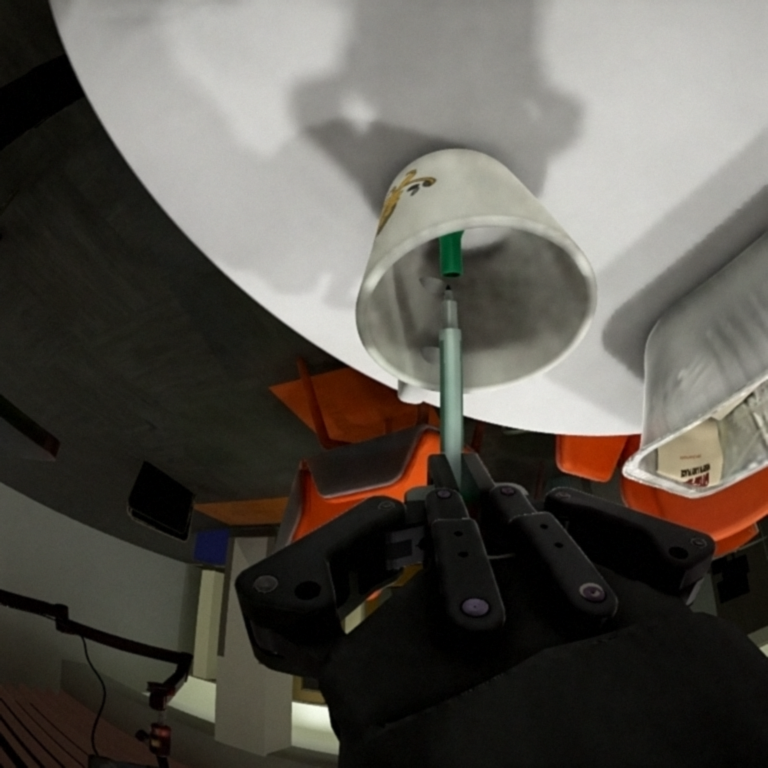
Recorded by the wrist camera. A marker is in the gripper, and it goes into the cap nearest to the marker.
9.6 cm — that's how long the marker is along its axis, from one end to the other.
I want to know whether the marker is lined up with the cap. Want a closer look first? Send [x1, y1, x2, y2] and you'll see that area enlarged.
[390, 230, 510, 350]
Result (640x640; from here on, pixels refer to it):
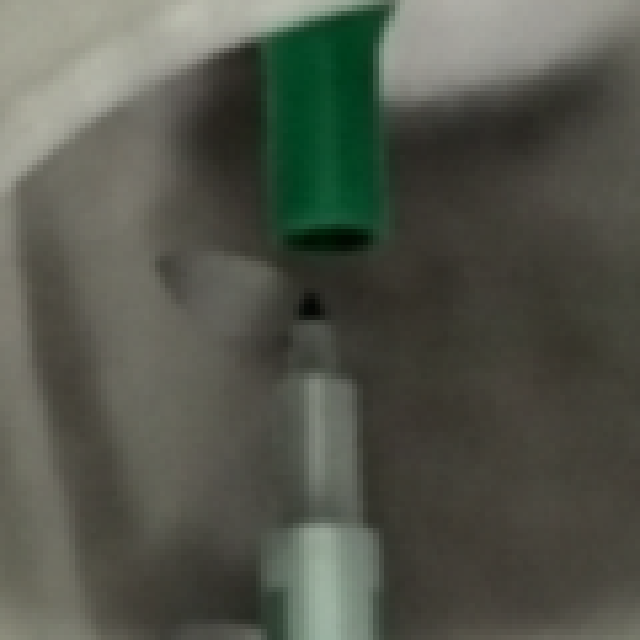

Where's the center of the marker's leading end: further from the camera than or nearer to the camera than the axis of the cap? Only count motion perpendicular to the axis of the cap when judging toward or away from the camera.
nearer

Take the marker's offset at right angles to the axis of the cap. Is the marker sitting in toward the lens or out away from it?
in

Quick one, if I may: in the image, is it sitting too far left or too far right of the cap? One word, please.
left

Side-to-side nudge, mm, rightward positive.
1.9 mm

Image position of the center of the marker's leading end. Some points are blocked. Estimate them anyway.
(309, 292)

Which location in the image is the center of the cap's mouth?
(330, 239)

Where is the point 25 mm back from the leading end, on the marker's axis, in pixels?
(321, 578)

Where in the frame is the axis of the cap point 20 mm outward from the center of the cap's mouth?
(338, 460)

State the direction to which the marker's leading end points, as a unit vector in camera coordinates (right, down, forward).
[0.00, -1.00, 0.08]

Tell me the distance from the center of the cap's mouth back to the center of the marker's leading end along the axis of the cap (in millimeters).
6.0 mm

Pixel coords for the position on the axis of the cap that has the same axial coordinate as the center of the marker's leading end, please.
(332, 304)

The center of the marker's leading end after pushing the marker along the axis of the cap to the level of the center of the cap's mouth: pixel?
(307, 227)
